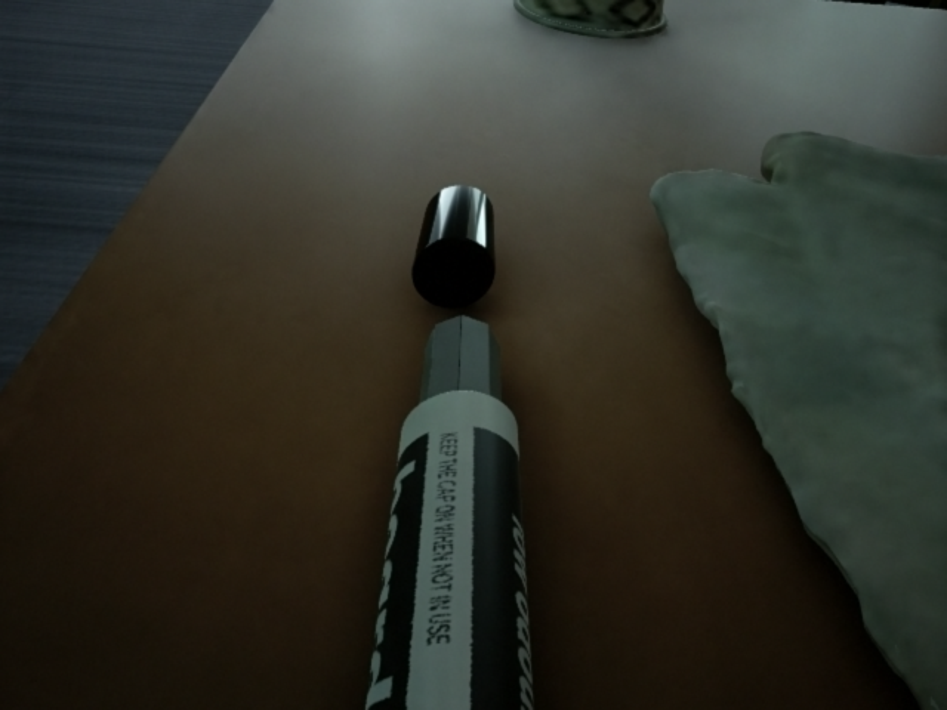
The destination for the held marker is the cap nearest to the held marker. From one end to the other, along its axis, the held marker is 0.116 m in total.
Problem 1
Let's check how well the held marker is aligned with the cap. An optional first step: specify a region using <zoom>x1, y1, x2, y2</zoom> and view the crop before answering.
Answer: <zoom>280, 170, 680, 570</zoom>
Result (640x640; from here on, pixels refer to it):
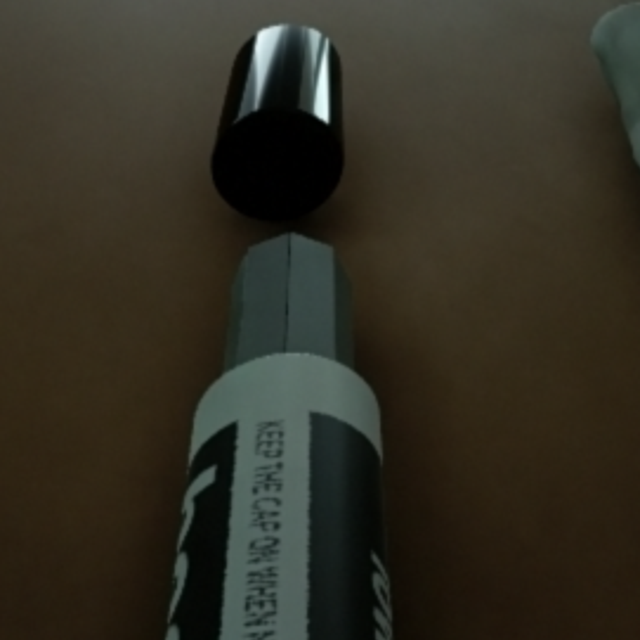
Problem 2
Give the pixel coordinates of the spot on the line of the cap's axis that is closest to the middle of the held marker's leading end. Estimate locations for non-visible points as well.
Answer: x=266, y=268
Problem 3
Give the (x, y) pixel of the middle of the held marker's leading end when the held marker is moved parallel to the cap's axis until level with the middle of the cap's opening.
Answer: x=299, y=181
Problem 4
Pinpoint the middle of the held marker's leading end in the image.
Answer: x=291, y=282
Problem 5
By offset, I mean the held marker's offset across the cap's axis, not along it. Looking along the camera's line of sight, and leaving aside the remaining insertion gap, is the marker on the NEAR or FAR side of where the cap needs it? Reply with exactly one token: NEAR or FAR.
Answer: FAR
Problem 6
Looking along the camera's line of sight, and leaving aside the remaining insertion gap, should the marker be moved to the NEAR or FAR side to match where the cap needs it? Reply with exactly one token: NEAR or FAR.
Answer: NEAR
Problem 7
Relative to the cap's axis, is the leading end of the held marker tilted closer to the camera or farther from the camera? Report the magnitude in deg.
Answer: farther, 5°
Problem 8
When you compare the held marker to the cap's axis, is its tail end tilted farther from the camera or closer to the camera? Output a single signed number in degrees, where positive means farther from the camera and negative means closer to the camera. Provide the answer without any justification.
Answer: -5
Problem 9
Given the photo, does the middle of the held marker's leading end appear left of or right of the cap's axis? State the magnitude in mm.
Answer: right, 3.0 mm
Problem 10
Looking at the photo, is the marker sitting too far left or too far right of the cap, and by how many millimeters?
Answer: Too far right, 3.0 mm
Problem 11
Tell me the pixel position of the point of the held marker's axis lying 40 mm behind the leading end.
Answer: x=282, y=538
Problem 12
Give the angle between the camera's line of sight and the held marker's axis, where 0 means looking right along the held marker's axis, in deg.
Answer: 34°
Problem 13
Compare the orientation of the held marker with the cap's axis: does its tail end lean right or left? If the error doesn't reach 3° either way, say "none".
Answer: none
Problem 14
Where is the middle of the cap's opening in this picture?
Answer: x=276, y=167
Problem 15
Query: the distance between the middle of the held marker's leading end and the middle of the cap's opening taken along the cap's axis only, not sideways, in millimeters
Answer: 21.0 mm
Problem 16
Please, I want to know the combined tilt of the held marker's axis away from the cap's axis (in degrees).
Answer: 5°
